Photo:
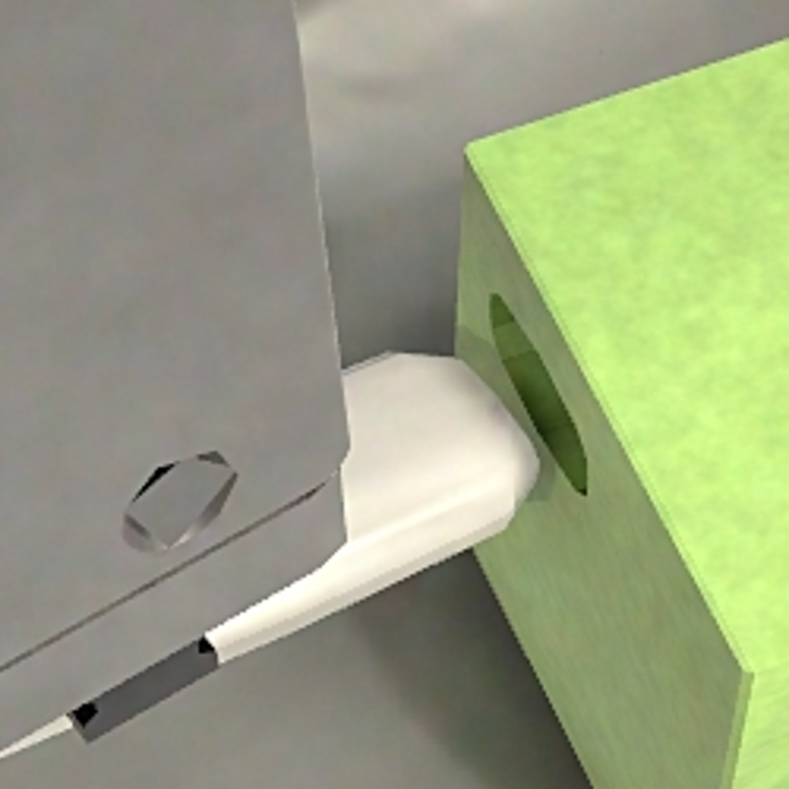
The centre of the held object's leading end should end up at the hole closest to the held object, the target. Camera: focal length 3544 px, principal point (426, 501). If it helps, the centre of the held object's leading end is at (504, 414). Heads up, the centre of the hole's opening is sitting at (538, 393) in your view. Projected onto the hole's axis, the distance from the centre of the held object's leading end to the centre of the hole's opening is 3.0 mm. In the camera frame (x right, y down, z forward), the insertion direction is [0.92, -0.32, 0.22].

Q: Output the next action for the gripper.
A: Swing the held object's tail end 3.9° toward the top of the picture and 9.3° further from the camera, pivoting on its leading end. Shift the held object 0.8 mm toward the top of the picture and 1.8 mm nearer to the camera. Then guide it straight in.
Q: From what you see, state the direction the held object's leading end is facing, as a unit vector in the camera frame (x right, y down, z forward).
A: [0.85, -0.37, 0.37]
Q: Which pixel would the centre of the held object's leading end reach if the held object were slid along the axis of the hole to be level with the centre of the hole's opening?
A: (535, 403)
